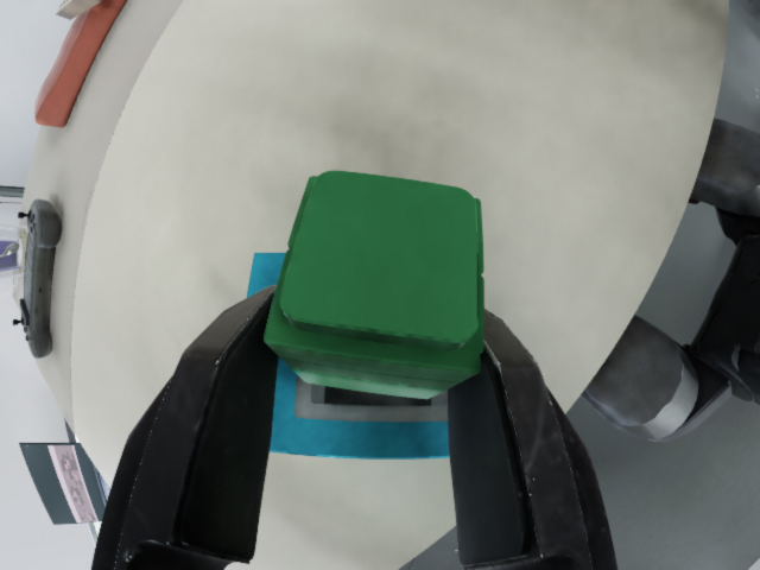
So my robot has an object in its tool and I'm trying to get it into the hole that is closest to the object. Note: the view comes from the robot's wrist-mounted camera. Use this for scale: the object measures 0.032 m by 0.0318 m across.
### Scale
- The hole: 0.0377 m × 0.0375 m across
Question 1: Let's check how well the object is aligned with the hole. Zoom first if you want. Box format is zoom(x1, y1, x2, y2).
zoom(150, 150, 460, 460)
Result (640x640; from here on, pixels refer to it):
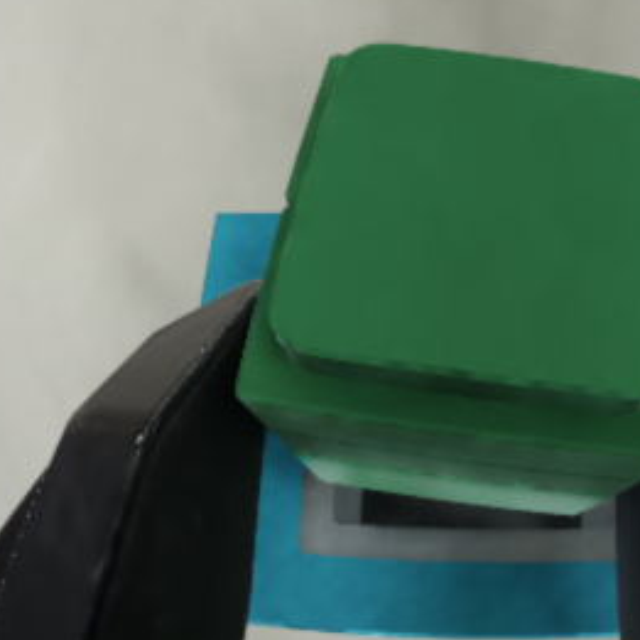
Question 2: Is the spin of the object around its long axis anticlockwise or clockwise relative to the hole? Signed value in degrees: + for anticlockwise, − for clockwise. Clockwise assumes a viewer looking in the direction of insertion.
-6
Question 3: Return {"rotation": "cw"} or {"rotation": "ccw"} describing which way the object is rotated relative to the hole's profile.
{"rotation": "cw"}
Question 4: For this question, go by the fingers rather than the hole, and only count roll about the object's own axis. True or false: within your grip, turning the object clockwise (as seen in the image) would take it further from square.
True
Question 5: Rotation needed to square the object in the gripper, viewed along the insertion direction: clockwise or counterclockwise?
Counterclockwise
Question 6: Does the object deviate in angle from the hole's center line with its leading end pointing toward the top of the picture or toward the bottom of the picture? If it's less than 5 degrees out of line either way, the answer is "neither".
neither
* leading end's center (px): (465, 376)
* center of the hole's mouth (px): (475, 392)
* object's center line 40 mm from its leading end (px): (489, 216)
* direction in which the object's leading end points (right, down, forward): [-0.06, 0.42, 0.91]
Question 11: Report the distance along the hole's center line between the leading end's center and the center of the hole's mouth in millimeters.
Can't tell exactly from nearly end-on: probably 5 to 16 mm. A look from the side would settle it.
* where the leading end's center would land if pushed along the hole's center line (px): (464, 391)
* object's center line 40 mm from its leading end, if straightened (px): (467, 235)
